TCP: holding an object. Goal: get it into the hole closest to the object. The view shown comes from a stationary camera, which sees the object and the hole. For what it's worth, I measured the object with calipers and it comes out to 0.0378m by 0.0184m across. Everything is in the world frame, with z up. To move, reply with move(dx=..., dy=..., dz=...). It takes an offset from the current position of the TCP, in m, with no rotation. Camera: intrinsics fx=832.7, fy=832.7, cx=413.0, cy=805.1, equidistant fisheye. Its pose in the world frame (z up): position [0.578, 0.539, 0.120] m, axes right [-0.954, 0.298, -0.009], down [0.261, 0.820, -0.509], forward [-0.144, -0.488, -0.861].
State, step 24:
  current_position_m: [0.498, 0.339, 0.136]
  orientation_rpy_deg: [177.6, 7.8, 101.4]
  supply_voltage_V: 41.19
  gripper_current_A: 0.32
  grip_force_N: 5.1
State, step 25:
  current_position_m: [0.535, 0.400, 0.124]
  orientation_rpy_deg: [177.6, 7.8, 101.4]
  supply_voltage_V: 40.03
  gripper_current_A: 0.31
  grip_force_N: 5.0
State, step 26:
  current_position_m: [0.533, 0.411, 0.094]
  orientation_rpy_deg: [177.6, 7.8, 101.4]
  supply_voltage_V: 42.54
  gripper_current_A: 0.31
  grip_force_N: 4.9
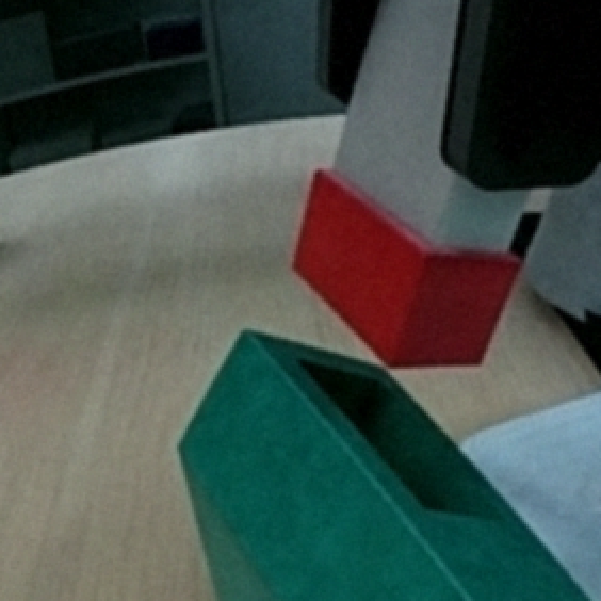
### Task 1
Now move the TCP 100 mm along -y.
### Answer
move(dx=0.000, dy=-0.100, dz=0.000)
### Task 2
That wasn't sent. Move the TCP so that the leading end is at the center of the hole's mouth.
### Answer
move(dx=0.001, dy=0.014, dz=-0.017)
